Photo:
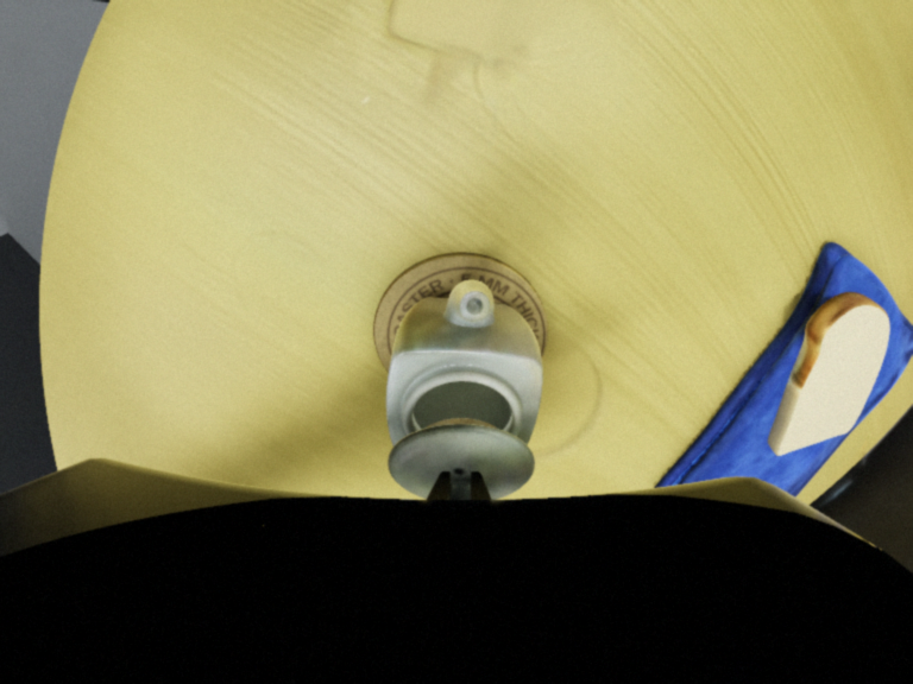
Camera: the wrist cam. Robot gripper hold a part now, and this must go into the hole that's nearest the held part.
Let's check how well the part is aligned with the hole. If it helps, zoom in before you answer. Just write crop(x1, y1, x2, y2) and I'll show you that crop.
crop(360, 340, 560, 540)
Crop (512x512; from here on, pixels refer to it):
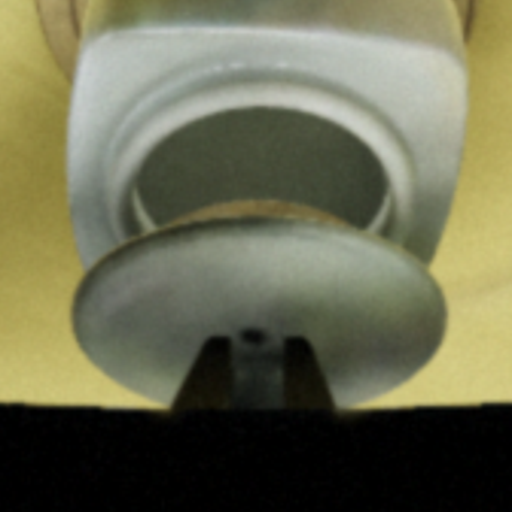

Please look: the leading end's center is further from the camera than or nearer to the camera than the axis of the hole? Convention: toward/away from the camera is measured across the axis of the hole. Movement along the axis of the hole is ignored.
Further

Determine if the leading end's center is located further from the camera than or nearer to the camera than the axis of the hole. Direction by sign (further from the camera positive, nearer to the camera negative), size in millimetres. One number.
+6.6

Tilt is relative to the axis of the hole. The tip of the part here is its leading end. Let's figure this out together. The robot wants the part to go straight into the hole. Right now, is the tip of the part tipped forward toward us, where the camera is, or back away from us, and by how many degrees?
Forward toward us, 10 degrees.

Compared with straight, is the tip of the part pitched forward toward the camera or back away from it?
The tip is pitched forward toward the camera.
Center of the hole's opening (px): [262, 213]
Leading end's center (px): [259, 270]
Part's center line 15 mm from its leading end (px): [258, 354]
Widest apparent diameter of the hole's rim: 264 px
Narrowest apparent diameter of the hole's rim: 192 px
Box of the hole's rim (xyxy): [130, 110, 394, 302]
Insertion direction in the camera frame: [0.02, -0.51, 0.86]
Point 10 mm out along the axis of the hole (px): [262, 259]
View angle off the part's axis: 56°
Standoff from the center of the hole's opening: 5.9 mm
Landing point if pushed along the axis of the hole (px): [259, 244]
